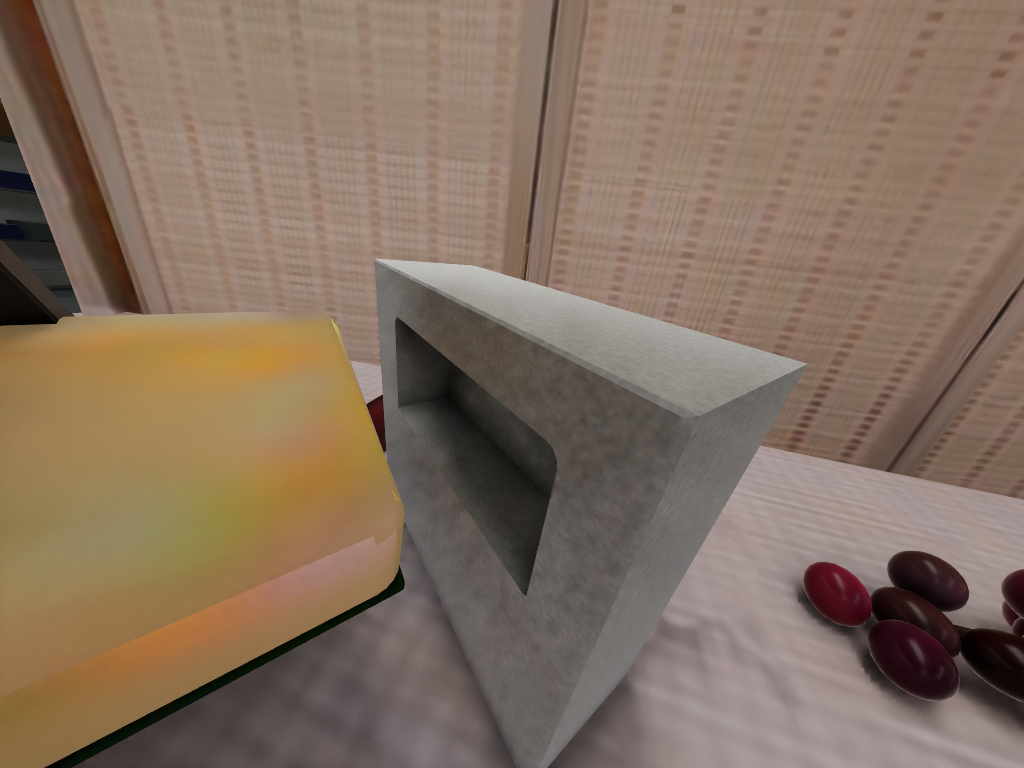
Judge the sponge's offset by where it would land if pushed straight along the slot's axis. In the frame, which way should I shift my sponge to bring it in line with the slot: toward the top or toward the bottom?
bottom
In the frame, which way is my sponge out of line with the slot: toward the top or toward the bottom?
top
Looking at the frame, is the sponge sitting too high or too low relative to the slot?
Too high
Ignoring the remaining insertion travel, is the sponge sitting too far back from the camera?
Yes.
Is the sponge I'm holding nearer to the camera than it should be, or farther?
It's farther than it should be.
